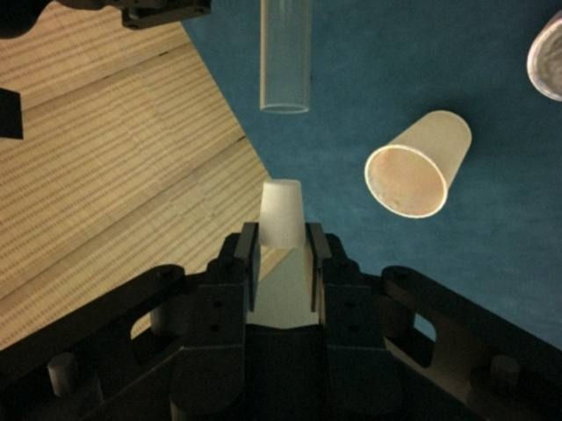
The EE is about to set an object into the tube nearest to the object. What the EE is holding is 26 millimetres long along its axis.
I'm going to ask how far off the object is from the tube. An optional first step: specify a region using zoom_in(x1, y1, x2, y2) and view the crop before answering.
zoom_in(160, 70, 370, 280)
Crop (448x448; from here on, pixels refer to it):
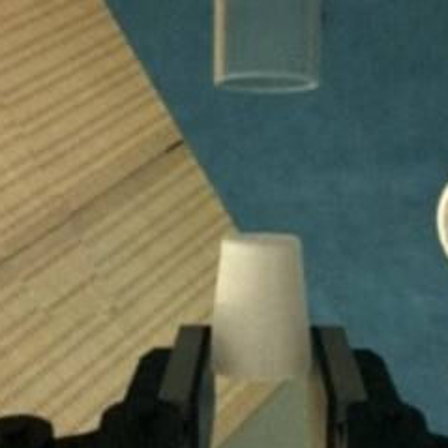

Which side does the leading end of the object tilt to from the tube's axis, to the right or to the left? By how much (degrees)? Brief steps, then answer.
Leading end at (261, 237)
20 mm back along its center line: (260, 337)
If it were straight, that would be at (260, 338)
The difference has a component of 0.1 px to the right
At about 5.06 px/mm, that's 0.1 / 5.06 = 0.0 mm
Its rear end leans asin(0.0 / 20) = 0° that way
Answer: 0°

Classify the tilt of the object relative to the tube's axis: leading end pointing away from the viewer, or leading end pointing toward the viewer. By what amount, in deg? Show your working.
If it were straight, the object would be seen about 92° from end-on
It's seen about 96° from end-on
Its rear end leans 96 - 92 = 4° away from the viewer, so its leading end points toward the viewer
Answer: 4° toward

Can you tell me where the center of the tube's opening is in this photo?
(266, 85)

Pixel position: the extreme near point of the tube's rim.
(266, 77)

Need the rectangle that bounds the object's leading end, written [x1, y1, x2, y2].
[221, 232, 301, 241]

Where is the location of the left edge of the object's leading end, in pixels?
(221, 236)

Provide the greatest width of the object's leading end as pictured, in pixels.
79

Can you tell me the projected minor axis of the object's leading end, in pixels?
9

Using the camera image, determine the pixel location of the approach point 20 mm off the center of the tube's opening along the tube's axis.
(265, 186)

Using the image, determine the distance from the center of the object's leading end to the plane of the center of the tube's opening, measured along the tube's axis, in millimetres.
29.8

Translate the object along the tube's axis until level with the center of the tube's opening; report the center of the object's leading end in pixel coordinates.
(263, 78)

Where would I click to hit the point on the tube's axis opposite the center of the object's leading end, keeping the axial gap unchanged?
(264, 235)
